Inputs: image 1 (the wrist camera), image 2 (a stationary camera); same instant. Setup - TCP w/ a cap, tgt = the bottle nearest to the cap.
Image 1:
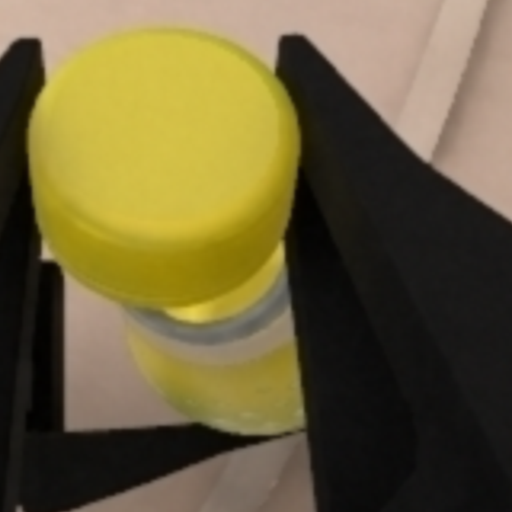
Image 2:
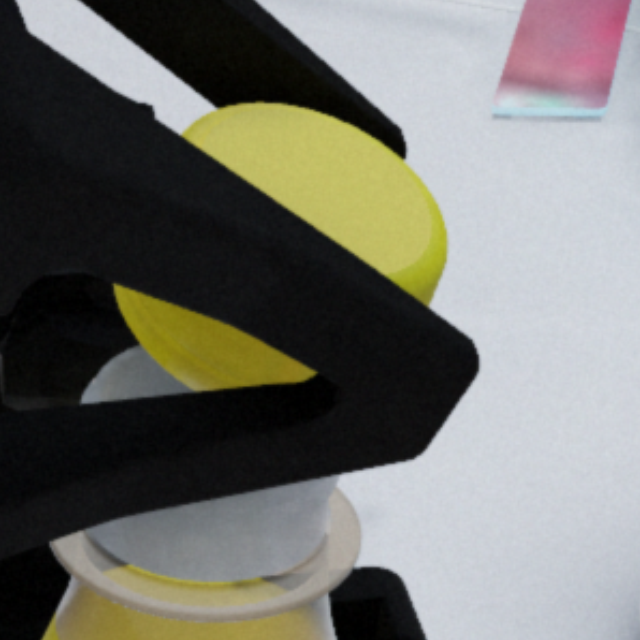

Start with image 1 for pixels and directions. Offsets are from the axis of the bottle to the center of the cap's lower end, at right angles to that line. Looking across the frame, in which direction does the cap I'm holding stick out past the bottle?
To the left.
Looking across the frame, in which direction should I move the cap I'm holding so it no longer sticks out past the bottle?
To the right.
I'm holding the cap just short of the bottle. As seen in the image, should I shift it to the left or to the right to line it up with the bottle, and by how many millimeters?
To the right, 3.3 mm
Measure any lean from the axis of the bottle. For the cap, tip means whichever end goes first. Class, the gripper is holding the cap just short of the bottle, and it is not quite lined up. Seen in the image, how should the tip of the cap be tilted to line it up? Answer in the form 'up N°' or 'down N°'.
up 14°
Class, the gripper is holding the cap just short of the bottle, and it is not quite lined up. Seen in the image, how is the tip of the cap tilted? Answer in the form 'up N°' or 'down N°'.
down 14°
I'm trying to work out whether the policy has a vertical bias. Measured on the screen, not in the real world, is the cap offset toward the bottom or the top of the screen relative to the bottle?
Top
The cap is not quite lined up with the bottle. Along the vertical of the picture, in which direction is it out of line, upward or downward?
Upward
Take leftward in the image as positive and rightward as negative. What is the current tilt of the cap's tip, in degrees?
12°
